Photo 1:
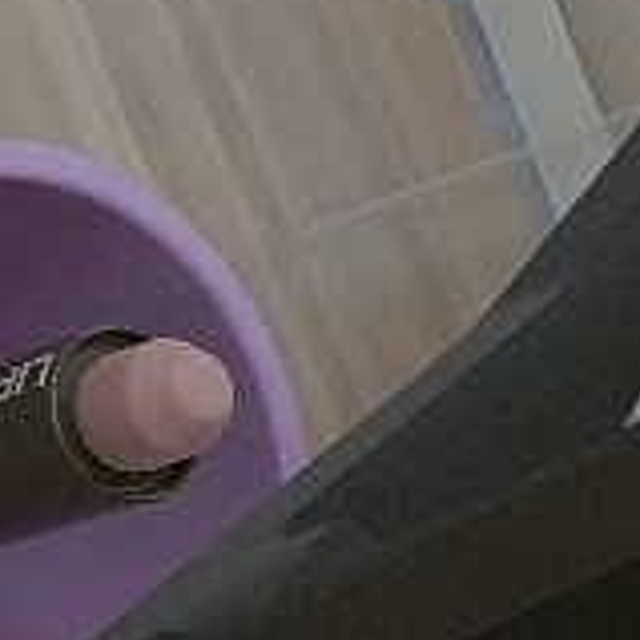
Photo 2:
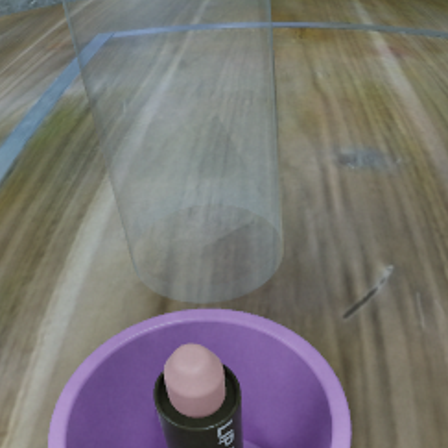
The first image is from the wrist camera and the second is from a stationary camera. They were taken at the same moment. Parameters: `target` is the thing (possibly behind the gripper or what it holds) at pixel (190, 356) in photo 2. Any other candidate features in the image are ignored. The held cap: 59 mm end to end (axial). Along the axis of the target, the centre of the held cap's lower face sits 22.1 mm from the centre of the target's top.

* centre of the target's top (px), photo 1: (208,385)
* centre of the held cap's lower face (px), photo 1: (363,341)
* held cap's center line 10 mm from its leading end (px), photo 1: (460,308)
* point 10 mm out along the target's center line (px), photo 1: (293,359)
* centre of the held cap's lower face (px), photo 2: (206,248)
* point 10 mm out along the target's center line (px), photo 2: (183,312)
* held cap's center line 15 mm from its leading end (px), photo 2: (189,144)
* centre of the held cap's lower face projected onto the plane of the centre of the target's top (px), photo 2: (218,357)
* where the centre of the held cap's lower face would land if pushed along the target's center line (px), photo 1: (169,402)
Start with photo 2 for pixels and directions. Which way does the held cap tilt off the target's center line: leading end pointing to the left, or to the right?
right
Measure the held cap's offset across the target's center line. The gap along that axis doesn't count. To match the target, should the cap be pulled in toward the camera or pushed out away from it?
Pushed out
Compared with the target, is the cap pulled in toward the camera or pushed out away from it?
Pulled in
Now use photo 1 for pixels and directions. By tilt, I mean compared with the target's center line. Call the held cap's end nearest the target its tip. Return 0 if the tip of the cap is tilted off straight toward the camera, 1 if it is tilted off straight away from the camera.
0
